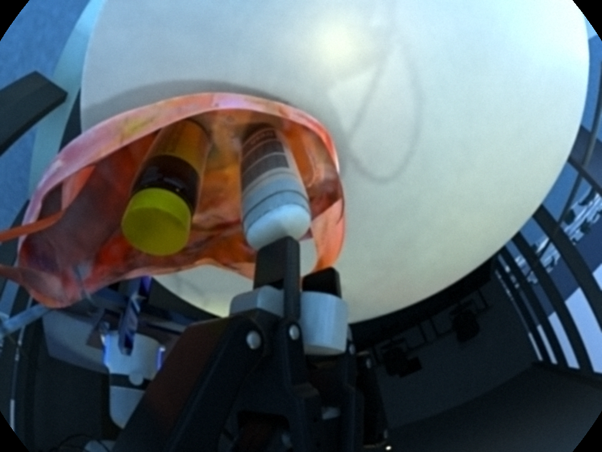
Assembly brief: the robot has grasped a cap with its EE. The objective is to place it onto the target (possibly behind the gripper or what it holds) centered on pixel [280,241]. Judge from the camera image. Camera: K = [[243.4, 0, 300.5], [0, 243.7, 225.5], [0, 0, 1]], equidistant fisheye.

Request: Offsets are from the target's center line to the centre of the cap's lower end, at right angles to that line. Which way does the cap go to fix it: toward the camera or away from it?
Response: Toward the camera, 1.9 mm.
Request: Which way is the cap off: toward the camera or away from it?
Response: Away from the camera, 1.9 mm.
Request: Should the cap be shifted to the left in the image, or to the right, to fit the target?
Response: It should be shifted to the left.
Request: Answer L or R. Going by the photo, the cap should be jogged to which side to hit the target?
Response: L
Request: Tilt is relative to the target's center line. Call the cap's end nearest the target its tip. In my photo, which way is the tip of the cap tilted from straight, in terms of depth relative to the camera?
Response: Toward the camera
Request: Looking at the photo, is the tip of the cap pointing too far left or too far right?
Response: It's pointing too far right.
